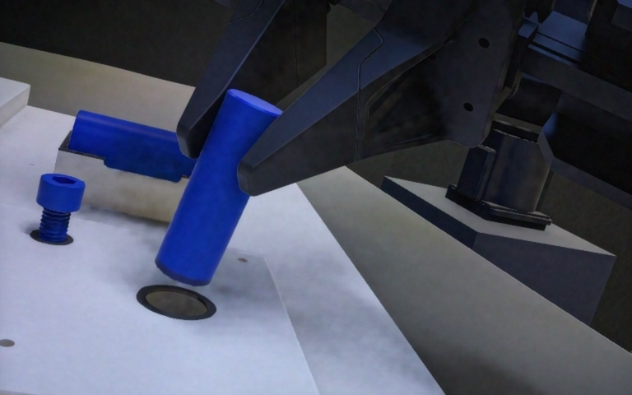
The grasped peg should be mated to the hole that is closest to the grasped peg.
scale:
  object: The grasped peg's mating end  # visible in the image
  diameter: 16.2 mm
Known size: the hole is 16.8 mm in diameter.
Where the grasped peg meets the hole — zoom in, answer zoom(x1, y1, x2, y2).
zoom(50, 15, 430, 395)
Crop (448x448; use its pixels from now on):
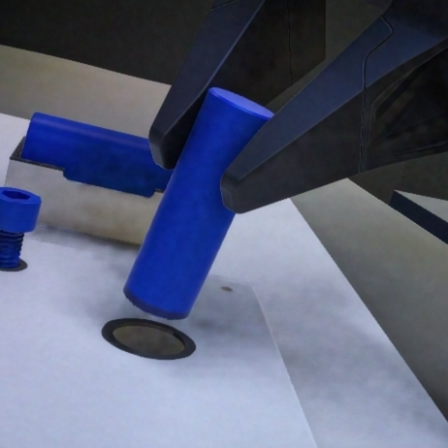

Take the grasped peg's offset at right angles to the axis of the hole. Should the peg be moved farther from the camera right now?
Yes

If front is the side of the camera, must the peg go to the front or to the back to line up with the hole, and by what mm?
To the back, 3.2 mm.

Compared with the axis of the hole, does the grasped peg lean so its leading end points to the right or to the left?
Left

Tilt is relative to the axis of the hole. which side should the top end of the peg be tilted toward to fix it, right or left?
left

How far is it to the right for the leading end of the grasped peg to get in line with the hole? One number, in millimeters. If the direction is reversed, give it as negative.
+0.5

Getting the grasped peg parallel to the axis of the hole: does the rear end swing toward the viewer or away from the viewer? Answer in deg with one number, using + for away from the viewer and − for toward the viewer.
+2

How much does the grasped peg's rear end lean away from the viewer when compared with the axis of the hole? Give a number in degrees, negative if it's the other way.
-2
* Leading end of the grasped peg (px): x=156, y=302
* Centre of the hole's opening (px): x=149, y=338
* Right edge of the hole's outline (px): x=185, y=346
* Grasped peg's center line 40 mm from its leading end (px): x=226, y=144
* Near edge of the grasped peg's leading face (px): x=152, y=316
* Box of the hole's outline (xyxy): [113, 322, 184, 354]
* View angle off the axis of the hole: 67°
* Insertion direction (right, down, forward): [-0.27, 0.94, 0.21]
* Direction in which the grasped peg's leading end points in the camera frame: [-0.42, 0.88, 0.22]
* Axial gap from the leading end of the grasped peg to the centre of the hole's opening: 10.2 mm
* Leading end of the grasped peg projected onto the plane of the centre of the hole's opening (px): x=145, y=342
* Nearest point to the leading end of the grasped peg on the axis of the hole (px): x=159, y=298
